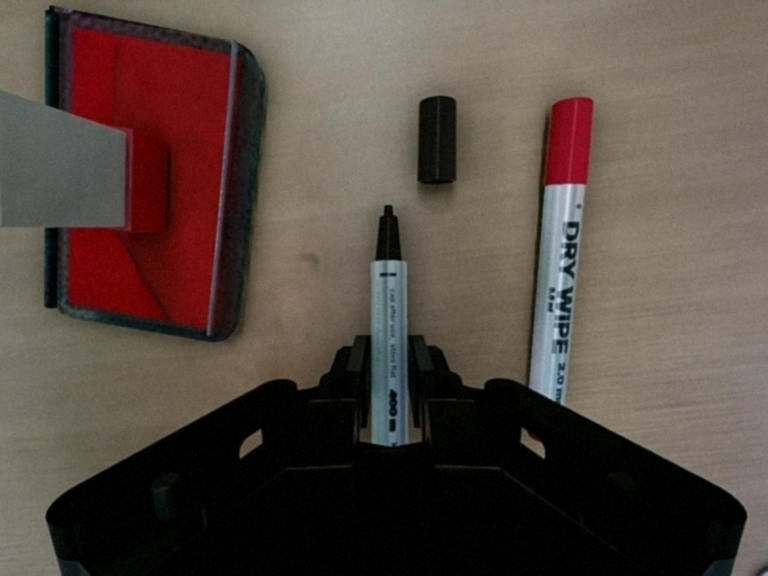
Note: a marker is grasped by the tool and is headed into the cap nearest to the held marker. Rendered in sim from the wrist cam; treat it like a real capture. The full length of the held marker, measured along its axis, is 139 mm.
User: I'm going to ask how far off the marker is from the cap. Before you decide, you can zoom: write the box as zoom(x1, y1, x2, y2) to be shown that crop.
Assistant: zoom(300, 130, 510, 340)
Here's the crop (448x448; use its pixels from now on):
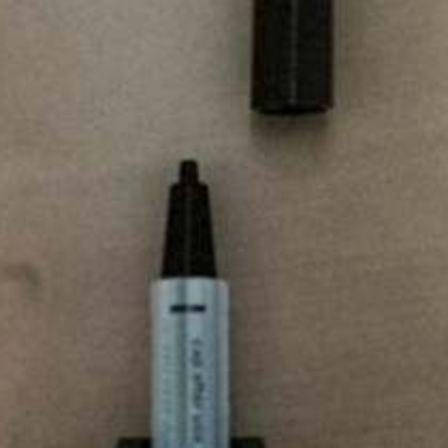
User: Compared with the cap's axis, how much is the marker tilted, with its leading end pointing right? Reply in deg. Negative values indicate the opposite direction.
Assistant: 0
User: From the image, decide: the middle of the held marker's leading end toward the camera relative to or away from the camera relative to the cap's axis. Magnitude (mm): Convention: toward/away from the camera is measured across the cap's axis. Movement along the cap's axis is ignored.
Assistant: Can't tell exactly from this view: probably between 1 mm toward and 13 mm away. A closer look or another angle would help.
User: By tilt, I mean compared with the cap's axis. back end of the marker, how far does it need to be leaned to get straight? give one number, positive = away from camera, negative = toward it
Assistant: +13°
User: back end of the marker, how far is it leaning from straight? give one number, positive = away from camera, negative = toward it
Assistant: -13°
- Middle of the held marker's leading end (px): (188, 161)
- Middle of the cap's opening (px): (291, 111)
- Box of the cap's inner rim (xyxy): [255, 106, 328, 115]
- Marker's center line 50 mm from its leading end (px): (190, 406)
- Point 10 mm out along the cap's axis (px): (291, 162)
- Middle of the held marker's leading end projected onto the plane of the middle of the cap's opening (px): (188, 114)
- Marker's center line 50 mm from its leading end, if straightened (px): (191, 398)
